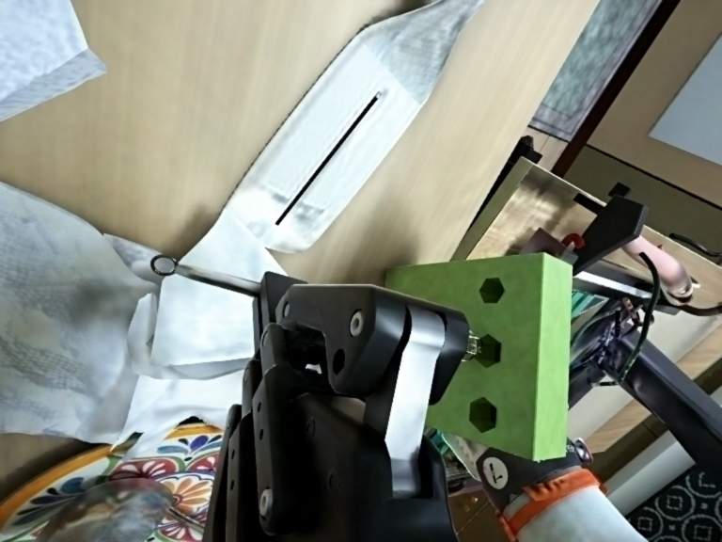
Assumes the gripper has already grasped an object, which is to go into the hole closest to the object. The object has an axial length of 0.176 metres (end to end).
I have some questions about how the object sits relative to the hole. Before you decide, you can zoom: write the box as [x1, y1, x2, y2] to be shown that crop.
[430, 300, 530, 400]
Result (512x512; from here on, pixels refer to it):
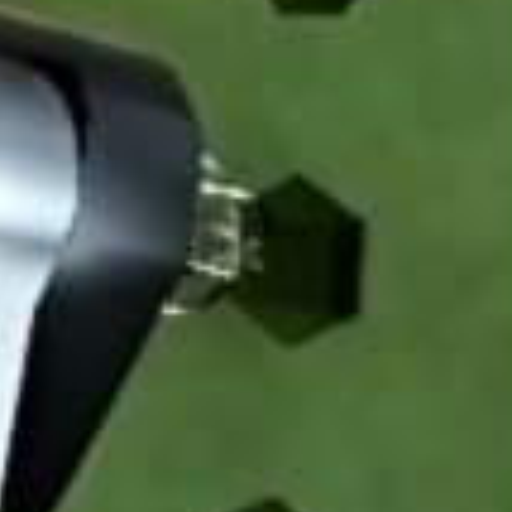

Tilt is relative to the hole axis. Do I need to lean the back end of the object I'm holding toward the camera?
Yes.

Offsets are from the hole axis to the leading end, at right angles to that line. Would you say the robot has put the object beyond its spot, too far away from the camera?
Yes

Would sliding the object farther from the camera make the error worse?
Yes

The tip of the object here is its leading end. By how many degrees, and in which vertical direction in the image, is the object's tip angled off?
4° down

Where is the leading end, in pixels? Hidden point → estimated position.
(253, 249)

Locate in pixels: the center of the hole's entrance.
(292, 260)

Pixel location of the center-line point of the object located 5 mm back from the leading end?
(221, 240)

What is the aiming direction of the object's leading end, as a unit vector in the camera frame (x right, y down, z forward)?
[0.86, 0.28, 0.43]

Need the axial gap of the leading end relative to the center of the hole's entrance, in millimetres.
3

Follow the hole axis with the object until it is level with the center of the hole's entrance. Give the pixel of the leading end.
(266, 251)
